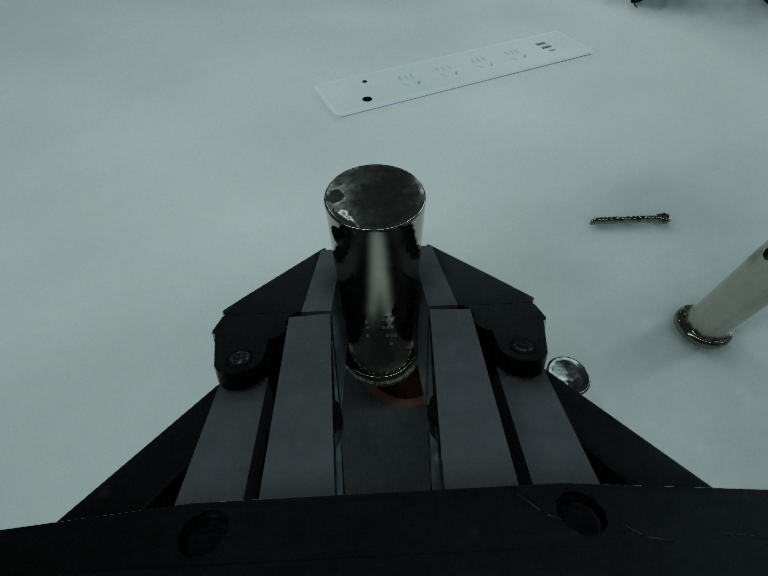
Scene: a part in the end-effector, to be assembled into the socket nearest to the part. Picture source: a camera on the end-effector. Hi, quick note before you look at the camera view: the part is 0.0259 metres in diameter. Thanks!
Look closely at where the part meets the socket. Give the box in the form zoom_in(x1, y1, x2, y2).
zoom_in(140, 110, 500, 470)
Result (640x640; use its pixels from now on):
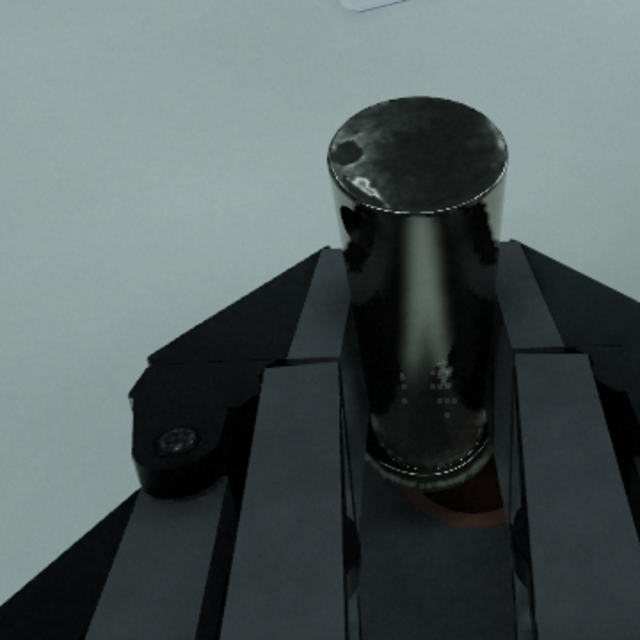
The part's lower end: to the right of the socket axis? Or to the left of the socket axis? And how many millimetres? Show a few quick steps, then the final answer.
Bottom at [427, 427], socket at [471, 448]
Gap along the axis ≈ 14.7 mm
Pushed straight in, it lands at [428, 462]
Its miss has a component of 42.1 px left
Scale that way ≈ 4.95 px/mm
Offset = 42.1 / 4.95 = 8.5 mm
So: 8.5 mm left
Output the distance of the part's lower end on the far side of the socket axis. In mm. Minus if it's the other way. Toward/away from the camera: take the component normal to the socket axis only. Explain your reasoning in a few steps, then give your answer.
Bottom at [427, 427], socket at [471, 448]
Gap along the axis ≈ 14.7 mm
Pushed straight in, it lands at [428, 462]
Its miss has a component of 14.9 px to the near side
Scale that way ≈ 4.55 px/mm
Offset = 14.9 / 4.55 = 3.3 mm
So: -3.3
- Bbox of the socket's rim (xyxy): [404, 391, 538, 513]
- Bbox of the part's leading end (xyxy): [357, 368, 497, 494]
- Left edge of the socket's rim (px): [404, 446]
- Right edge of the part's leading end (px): [498, 429]
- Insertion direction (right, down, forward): [0.01, 0.60, 0.80]
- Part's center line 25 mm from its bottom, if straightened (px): [425, 351]
